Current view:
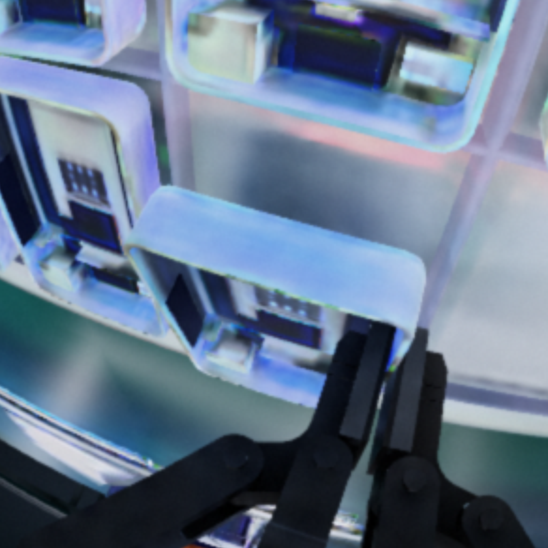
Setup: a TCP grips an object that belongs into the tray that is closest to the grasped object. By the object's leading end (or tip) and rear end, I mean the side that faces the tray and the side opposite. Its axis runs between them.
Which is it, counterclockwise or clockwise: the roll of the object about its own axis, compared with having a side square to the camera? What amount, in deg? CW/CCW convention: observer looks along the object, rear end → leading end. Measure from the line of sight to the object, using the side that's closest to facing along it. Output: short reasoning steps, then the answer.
Across its leading end, its midline runs from (193,275) to (394,334)
Square to the camera, that would run from (191,268) to (390,339)
So it's rolled about 8° counterclockwise
Final answer: 8° counterclockwise
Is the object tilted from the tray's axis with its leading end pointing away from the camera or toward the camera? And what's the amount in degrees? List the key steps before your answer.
If it were straight, the object would be seen about 56° from end-on
It's seen about 69° from end-on
Its rear end leans 69 - 56 = 13° away from the camera, so its leading end points toward the camera
Final answer: 13° toward
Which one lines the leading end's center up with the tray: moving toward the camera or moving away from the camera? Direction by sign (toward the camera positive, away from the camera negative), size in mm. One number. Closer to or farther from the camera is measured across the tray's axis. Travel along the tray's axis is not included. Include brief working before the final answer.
Leading end at (290,305), tray at (303,271)
Gap along the axis ≈ 11.5 mm
Pushed straight in, it lands at (300,278)
Its miss has a component of 7.1 px away from the camera
Scale that way ≈ 1.88 px/mm
Offset = 7.1 / 1.88 = 3.8 mm
Final answer: 3.8
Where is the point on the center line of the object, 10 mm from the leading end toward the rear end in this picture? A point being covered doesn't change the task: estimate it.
(280,334)
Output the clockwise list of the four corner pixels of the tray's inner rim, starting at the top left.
(170,82), (484,156), (392,385), (201,332)
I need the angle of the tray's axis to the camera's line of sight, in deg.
52
